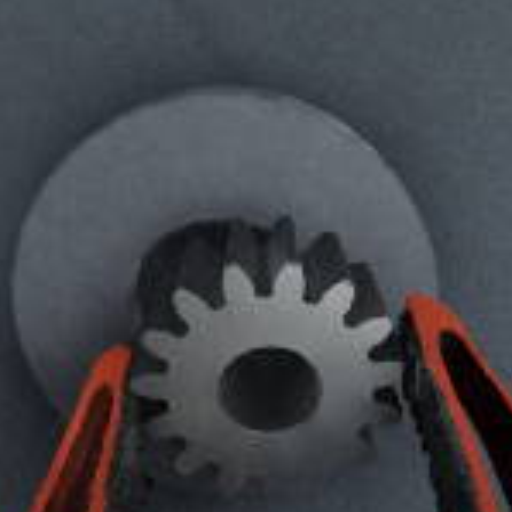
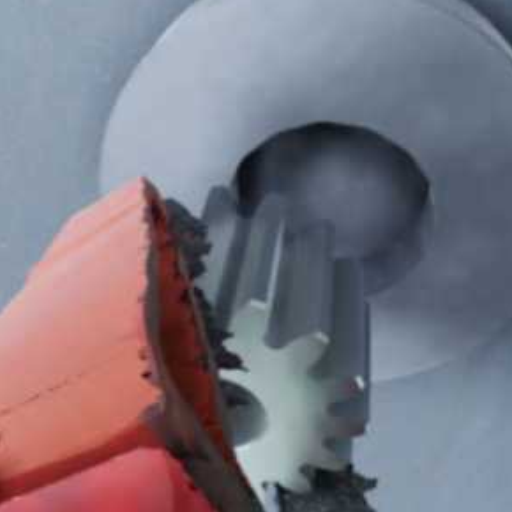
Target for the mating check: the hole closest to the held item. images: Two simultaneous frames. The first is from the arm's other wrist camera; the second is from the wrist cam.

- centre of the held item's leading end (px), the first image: (267, 326)
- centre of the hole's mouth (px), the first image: (221, 312)
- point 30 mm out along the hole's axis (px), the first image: (213, 369)
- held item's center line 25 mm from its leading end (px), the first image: (269, 391)
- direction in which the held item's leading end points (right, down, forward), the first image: [-0.02, -0.19, 0.98]
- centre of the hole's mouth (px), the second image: (330, 219)
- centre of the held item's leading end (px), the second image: (238, 299)
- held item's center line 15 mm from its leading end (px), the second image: (223, 363)
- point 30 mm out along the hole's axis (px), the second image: (321, 317)
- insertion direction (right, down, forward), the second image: [0.24, -0.60, 0.76]
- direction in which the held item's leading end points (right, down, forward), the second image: [0.23, -0.58, 0.78]
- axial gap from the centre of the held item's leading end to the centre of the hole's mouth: 33.7 mm
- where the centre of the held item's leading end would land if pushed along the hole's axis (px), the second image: (263, 191)
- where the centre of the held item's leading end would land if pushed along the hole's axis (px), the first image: (267, 268)

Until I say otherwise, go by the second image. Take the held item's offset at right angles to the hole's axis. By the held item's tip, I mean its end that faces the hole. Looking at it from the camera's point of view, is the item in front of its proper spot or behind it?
front

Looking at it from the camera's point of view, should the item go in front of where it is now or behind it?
behind

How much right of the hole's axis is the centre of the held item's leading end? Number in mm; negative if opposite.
-14.2

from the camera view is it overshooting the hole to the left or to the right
to the left
